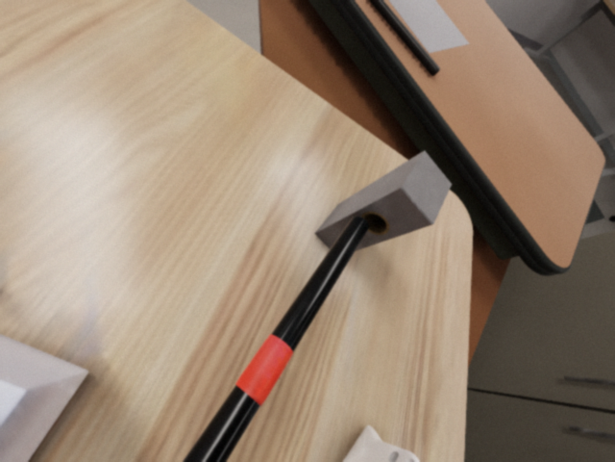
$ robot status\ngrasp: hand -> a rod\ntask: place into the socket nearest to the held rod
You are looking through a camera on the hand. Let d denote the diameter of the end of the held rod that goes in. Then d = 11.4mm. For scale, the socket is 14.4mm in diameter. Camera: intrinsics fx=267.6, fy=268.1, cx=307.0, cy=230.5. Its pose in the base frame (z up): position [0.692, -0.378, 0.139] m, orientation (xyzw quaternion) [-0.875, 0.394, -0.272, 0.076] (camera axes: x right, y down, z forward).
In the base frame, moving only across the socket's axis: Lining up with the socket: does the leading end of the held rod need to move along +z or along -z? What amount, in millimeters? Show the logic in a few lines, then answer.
Move right ≈ 6.9 mm, along [0.00, -0.96, 0.29]
Move farther from the camera ≈ -0.1 mm, along [0.00, -0.29, -0.96]
z: 6.9 × 0.29 + -0.1 × -0.96 = 2.1 mm
Answer: +z, 2.1 mm
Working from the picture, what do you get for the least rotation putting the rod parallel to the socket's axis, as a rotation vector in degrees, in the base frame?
[0, -3, 0]
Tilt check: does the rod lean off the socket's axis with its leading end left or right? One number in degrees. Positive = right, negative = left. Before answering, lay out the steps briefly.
Leading end at (360,223)
50 mm back along its center line: (317,288)
If it were straight, that would be at (314,289)
The difference has a component of 1.8 px right
At about 2.15 px/mm, that's 1.8 / 2.15 = 0.8 mm
Its tail end leans asin(0.8 / 50) = 1° that way, so its leading end points left
Answer: -1
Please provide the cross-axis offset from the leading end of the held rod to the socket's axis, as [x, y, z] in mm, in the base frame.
[0.0, -6.6, 2.2]
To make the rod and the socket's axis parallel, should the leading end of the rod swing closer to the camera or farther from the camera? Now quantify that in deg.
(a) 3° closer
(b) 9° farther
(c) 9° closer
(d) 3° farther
a
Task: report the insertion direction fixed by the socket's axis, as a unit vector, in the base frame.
[1.00, 0.00, 0.00]
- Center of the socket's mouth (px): (374,223)
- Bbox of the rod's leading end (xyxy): [351, 215, 369, 230]
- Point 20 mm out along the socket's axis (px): (359,246)
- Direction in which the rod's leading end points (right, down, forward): [0.52, -0.63, 0.58]
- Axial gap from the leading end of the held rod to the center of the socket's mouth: 5.5 mm
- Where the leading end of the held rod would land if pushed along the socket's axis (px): (364,217)
